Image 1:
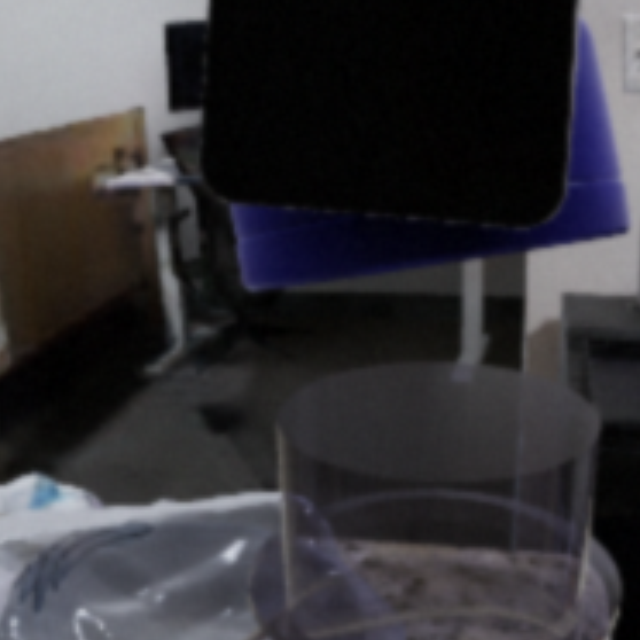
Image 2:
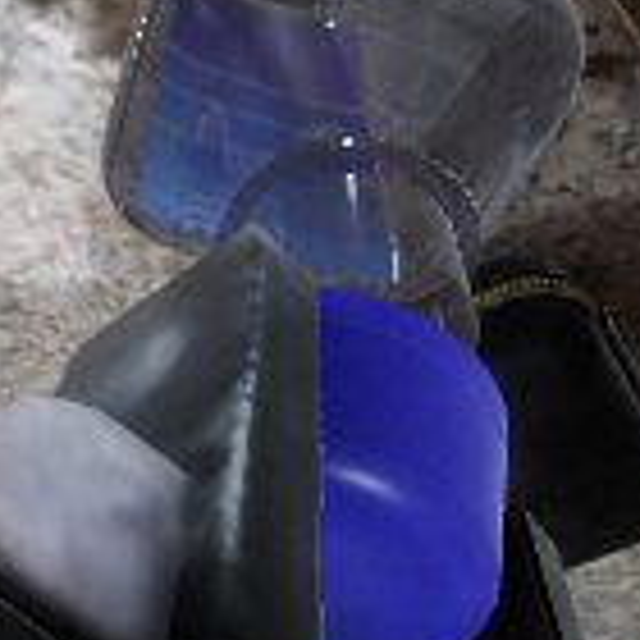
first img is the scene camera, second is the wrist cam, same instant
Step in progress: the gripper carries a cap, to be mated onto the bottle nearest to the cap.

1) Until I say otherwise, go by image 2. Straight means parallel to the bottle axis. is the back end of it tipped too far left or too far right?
left

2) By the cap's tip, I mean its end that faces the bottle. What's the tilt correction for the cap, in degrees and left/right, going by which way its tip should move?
14° left

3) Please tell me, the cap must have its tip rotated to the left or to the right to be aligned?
To the left.

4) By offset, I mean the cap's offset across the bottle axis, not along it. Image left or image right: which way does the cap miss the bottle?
Image left

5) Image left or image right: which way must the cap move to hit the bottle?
Image right

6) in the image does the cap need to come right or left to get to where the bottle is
right

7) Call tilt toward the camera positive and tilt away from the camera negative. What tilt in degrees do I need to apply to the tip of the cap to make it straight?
+2°

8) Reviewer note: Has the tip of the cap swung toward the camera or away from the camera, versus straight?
The tip has swung 2° away from the camera.

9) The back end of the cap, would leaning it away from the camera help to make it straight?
Yes

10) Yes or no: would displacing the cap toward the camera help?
No

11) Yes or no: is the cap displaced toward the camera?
Yes

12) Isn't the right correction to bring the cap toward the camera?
No
